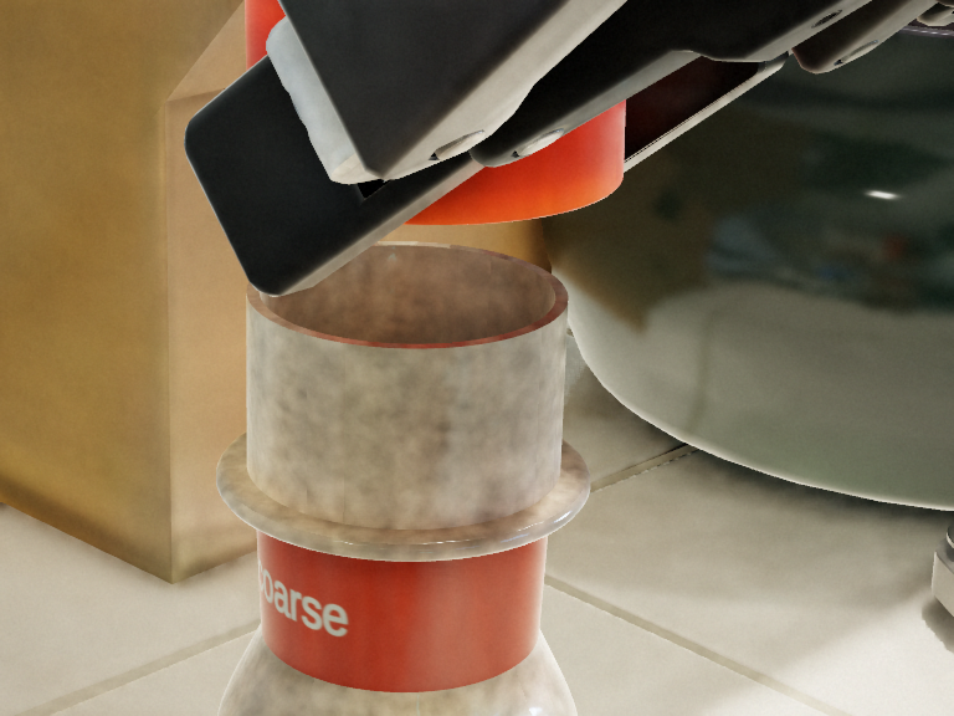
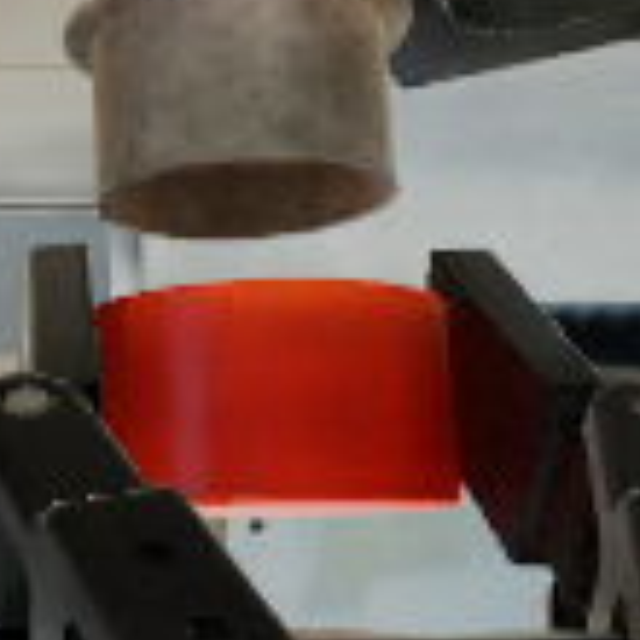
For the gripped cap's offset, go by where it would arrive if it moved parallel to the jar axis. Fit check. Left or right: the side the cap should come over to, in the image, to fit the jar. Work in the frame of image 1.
Left

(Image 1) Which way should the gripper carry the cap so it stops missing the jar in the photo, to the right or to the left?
It should carry it to the left.

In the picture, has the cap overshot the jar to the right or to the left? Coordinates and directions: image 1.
It has overshot to the right.

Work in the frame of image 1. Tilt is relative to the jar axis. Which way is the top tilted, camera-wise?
Away from the camera.

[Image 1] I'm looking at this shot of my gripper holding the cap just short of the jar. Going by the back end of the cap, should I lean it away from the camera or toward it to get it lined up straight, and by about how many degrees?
Toward the camera, 1.7°

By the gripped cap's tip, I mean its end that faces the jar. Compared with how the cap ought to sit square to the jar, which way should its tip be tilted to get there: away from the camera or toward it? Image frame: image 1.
Away from the camera

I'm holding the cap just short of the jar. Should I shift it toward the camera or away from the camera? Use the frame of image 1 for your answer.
I should shift it away from the camera.
